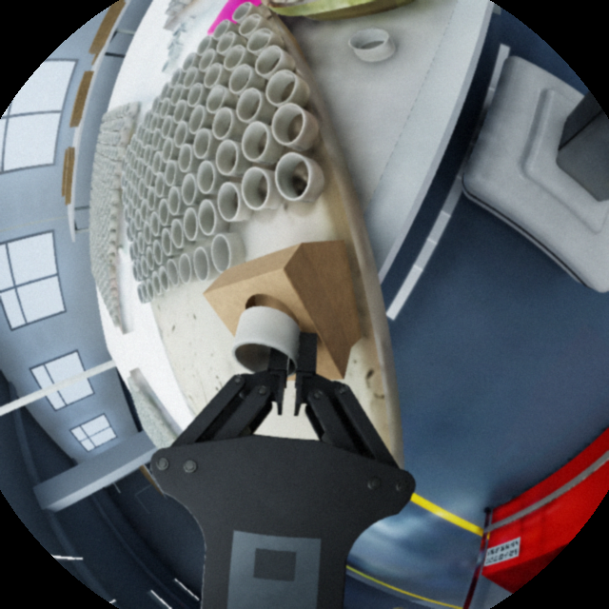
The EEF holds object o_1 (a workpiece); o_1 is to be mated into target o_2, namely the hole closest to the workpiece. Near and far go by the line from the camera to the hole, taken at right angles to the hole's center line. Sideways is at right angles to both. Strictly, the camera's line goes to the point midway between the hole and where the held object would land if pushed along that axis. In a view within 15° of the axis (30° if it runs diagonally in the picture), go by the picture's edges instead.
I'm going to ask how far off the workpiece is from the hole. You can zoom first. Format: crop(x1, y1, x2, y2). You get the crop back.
crop(220, 250, 360, 390)
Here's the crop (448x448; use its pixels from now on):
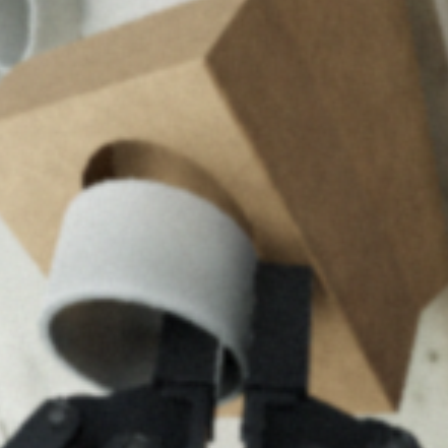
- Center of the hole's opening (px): (169,232)
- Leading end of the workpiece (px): (163,252)
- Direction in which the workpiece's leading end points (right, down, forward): [0.05, -0.76, 0.65]
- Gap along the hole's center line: 5.5 mm
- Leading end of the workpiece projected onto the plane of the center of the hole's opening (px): (176,227)
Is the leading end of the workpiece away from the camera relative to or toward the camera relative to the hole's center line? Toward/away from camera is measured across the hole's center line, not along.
Toward
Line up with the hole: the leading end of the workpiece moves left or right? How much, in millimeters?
Left, 0.6 mm
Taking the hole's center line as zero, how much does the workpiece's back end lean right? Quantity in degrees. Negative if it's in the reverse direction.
16
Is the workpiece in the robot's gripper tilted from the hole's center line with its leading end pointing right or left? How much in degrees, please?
Left, 16°
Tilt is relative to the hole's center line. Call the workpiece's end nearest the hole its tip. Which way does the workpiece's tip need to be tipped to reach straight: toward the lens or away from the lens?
Away from the lens, by 3°.
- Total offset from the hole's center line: 1.8 mm
